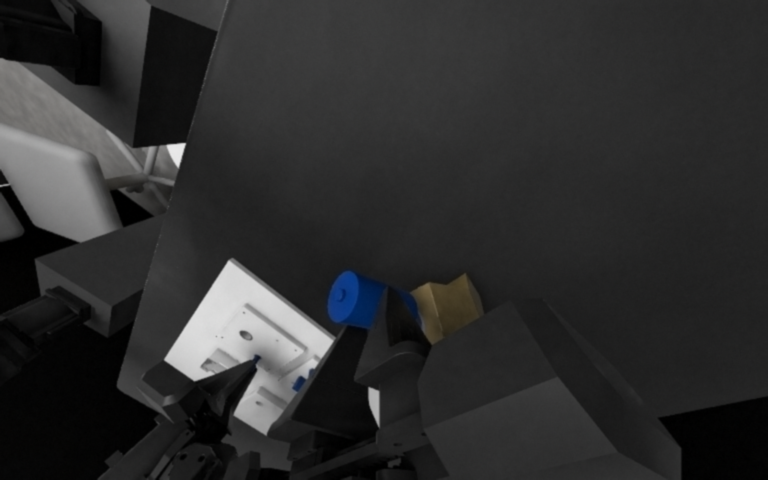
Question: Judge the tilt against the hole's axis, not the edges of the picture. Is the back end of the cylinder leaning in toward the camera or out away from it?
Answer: toward
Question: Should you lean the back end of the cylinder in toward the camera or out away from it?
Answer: away
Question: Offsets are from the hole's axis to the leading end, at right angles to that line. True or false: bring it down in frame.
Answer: True
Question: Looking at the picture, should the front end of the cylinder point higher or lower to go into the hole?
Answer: higher
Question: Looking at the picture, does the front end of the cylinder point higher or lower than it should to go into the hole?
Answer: lower
